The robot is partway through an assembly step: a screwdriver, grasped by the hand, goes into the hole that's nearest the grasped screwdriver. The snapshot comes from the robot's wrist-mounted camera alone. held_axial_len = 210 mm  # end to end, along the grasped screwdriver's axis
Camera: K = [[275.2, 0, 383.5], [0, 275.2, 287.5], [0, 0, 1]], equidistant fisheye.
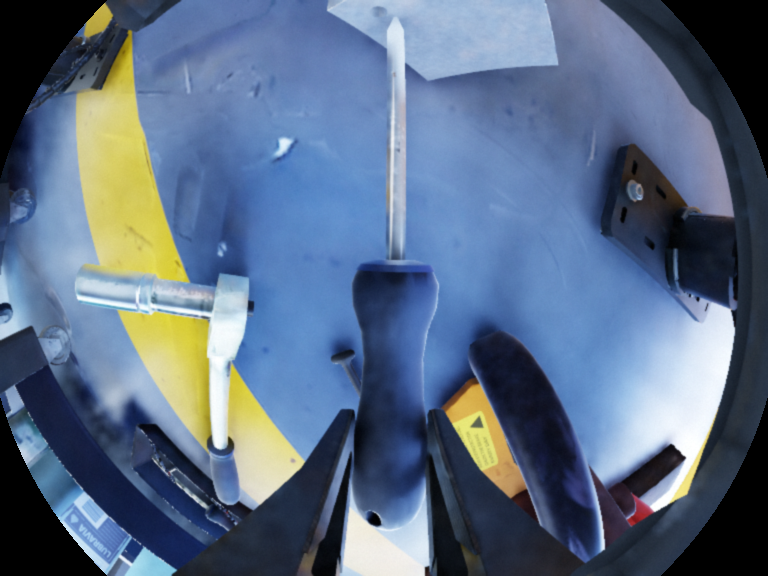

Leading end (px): [395, 17]
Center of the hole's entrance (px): [378, 11]
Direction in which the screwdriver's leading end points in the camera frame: [0.01, -0.99, -0.13]
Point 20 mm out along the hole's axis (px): [377, 49]
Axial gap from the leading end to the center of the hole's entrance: 0.4 mm
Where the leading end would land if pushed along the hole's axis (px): [395, 17]
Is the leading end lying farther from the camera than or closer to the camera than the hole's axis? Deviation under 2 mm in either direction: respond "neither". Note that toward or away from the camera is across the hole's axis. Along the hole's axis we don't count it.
Farther
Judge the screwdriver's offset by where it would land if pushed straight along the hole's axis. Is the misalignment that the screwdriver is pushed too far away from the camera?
Yes
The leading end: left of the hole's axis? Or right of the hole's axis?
Right
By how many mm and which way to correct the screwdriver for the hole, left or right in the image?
6.3 mm left
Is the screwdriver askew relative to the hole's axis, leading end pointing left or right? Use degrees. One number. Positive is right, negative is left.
0
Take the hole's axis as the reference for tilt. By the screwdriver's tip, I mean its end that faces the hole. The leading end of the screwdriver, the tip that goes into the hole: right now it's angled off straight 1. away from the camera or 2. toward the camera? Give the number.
1
